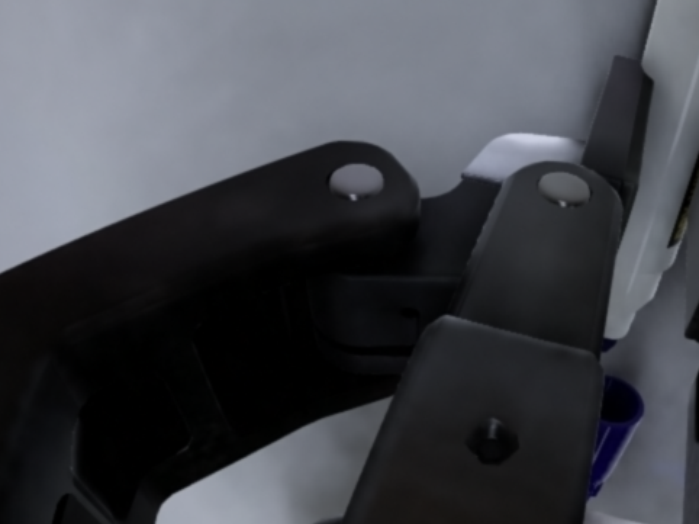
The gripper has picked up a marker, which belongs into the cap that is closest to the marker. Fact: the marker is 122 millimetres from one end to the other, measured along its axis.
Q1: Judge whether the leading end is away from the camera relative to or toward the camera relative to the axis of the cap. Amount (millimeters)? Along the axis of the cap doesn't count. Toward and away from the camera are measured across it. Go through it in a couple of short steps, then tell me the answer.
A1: Leading end at (603, 350), cap at (610, 399)
Gap along the axis ≈ 9.9 mm
Pushed straight in, it lands at (590, 381)
Its miss has a component of 9.4 px away from the camera
Scale that way ≈ 3.11 px/mm
Offset = 9.4 / 3.11 = 3.0 mm
Final answer: 3.0 mm away
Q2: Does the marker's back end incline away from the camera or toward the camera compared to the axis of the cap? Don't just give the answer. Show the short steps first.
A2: Leading end at (603, 350)
50 mm back along its center line: (666, 146)
If it were straight, that would be at (684, 141)
The difference has a component of 9.7 px toward the camera
At about 2.03 px/mm, that's 9.7 / 2.03 = 4.8 mm
Its back end leans asin(4.8 / 50) = 6° that way, so its leading end points away from the camera
Final answer: toward
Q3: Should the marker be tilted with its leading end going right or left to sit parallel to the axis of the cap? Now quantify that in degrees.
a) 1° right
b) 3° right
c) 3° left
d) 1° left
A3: c
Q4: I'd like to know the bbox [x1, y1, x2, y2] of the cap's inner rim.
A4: [581, 377, 639, 422]
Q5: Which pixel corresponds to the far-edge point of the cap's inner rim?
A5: (618, 380)
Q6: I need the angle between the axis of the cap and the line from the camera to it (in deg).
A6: 45
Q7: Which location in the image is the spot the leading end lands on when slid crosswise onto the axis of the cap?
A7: (624, 369)
